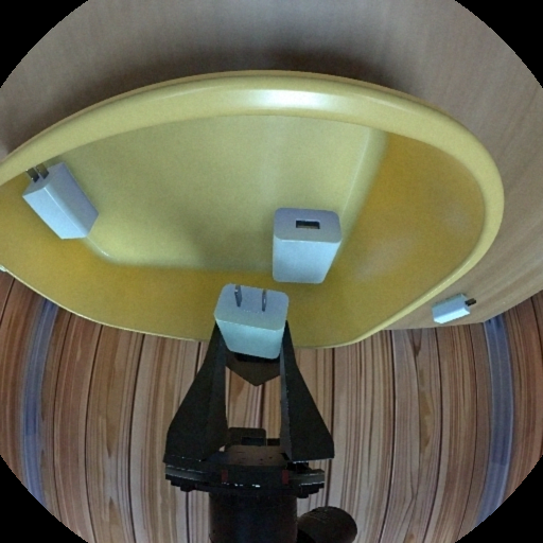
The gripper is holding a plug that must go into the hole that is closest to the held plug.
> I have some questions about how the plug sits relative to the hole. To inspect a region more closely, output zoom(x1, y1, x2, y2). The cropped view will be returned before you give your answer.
zoom(190, 260, 320, 390)
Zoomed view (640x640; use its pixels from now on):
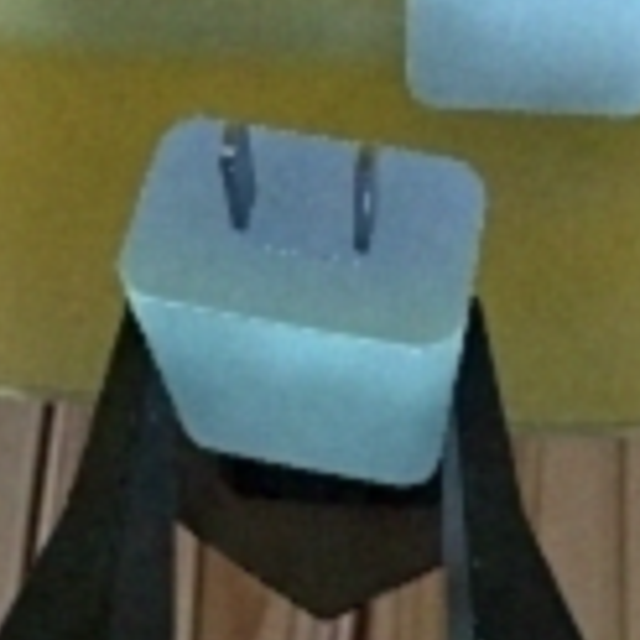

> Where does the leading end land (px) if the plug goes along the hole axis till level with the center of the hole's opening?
(336, 438)

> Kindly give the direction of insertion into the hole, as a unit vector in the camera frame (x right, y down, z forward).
[0.00, 0.47, 0.88]

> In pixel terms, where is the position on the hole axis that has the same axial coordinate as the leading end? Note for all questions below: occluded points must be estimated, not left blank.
(320, 375)

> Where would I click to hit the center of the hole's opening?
(336, 425)

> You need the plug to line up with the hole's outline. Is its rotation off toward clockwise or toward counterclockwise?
It's off toward clockwise.

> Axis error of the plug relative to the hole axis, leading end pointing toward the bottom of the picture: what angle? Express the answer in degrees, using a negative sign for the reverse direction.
10

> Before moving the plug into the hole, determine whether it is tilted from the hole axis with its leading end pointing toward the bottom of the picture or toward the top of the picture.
Down

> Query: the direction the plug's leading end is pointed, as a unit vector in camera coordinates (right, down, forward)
[-0.03, 0.62, 0.78]

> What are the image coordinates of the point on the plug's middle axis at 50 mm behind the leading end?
(302, 214)

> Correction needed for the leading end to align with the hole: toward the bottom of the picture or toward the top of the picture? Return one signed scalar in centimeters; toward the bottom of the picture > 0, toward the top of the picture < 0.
-0.25

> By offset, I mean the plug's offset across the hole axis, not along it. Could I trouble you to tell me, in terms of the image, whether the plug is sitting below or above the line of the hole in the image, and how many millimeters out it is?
Below, 2.5 mm

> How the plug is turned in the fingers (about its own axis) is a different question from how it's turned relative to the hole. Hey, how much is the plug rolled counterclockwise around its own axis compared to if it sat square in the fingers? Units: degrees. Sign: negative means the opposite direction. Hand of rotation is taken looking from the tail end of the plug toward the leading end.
-10

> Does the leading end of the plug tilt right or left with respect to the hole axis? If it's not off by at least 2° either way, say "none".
none

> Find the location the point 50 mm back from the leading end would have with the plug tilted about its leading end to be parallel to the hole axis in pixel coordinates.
(286, 297)

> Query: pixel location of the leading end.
(320, 392)

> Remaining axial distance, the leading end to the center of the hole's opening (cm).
Hard to tell when looking along the axis: probably 4.10 to 6.30 cm. A side view would help.

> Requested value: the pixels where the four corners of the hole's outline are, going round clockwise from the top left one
(229, 340), (456, 353), (450, 510), (214, 494)

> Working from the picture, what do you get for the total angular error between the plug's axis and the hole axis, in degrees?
10°
